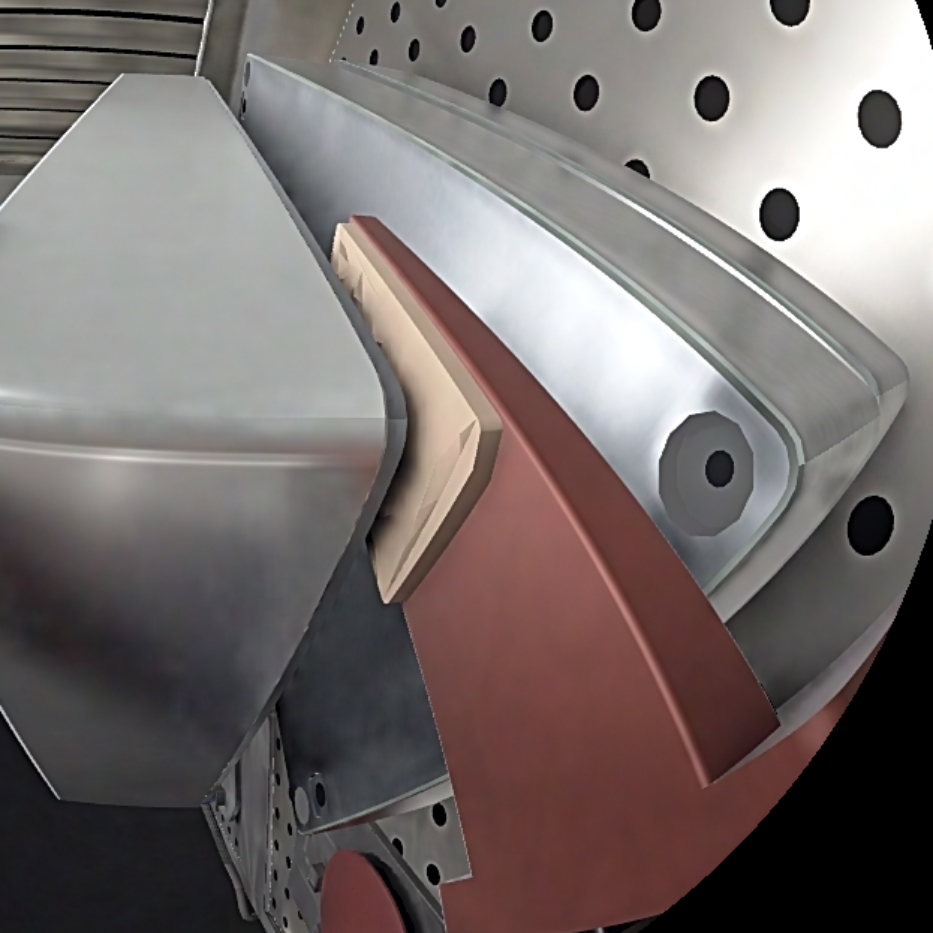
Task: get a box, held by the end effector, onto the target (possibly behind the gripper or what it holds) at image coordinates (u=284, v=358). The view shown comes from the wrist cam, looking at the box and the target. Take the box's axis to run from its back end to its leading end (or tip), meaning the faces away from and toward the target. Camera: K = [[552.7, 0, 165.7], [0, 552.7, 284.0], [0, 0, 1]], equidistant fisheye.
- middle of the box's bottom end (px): (214, 356)
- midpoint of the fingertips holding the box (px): (152, 290)
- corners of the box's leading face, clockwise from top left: (208, 79), (417, 416), (207, 804), (188, 348)
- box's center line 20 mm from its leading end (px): (155, 353)
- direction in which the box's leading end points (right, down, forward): [1.00, 0.05, 0.02]
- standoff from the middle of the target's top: 18.2 mm
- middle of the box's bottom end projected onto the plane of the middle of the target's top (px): (266, 357)
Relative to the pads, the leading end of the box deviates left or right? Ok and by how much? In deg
90 degrees right
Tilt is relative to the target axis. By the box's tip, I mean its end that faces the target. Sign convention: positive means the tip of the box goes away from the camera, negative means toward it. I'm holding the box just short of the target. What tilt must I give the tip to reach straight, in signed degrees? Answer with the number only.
5
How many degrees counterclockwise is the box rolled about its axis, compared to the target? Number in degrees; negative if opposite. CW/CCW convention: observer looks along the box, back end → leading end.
+2
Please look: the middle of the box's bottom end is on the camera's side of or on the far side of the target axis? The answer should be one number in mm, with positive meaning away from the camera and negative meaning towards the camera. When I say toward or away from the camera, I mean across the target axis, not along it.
+20.4
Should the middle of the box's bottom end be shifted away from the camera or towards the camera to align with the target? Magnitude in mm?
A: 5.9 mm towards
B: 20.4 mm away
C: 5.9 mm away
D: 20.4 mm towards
D
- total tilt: 5 degrees
